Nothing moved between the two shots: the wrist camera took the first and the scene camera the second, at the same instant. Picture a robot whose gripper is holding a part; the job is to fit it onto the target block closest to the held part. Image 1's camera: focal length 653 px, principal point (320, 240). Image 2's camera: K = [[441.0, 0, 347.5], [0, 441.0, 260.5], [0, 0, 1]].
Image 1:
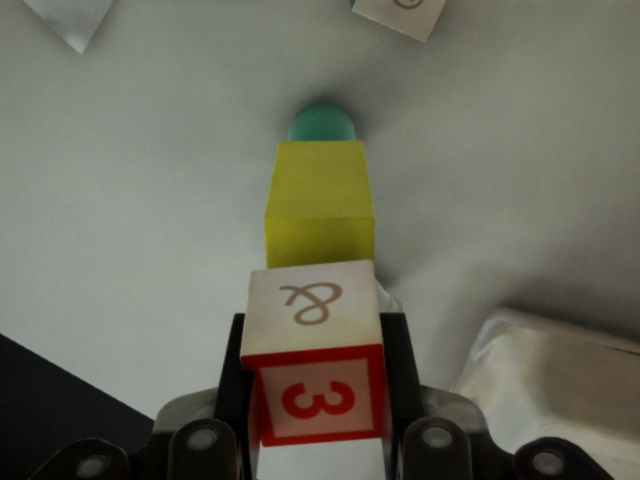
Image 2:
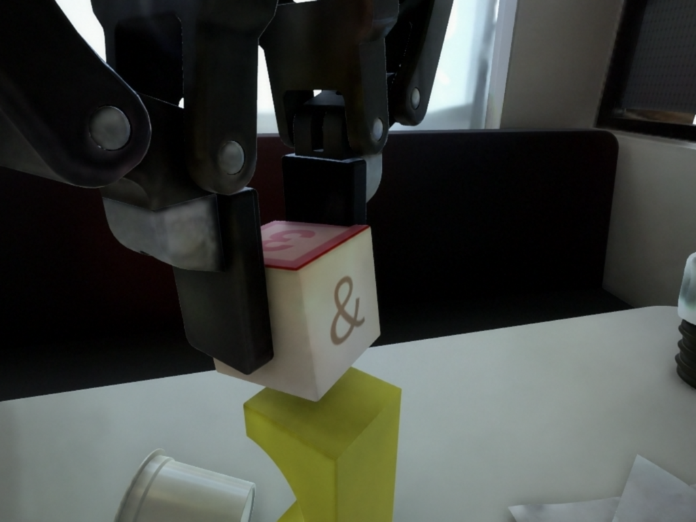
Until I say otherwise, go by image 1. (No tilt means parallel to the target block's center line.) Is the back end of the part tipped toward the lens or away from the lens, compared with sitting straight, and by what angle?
Away from the lens, 7°
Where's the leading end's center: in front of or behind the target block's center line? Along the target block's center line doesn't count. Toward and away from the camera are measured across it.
behind
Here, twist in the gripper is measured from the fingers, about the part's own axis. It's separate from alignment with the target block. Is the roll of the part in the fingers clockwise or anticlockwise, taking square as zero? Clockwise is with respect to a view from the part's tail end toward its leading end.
anticlockwise
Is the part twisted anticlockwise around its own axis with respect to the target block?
yes
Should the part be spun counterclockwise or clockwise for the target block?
Clockwise
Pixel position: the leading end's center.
(317, 310)
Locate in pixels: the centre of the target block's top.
(319, 266)
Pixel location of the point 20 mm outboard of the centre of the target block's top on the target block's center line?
(319, 308)
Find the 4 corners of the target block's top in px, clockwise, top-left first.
(262, 217), (375, 216), (373, 311), (268, 312)
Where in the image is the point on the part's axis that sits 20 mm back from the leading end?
(318, 366)
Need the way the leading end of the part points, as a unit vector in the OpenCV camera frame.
[-0.01, -0.57, 0.82]
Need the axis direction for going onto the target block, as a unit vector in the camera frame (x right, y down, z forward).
[0.01, -0.46, 0.89]
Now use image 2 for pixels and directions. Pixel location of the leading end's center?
(301, 353)
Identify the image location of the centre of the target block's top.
(324, 396)
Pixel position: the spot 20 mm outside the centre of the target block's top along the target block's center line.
(323, 327)
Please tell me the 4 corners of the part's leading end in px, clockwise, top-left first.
(215, 373), (290, 318), (381, 335), (317, 404)
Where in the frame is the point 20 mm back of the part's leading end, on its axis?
(289, 280)
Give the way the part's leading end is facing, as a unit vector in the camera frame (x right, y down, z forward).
[0.11, 0.94, 0.33]
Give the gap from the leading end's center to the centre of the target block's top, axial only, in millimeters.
9
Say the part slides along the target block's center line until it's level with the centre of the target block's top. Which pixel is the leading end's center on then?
(302, 382)
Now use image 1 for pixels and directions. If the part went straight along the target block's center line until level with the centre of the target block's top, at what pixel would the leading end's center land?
(317, 291)
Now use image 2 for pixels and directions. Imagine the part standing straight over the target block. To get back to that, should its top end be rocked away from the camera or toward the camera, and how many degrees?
Toward the camera, 4 degrees.
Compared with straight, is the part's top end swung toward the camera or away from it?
The top end is swung away from the camera.
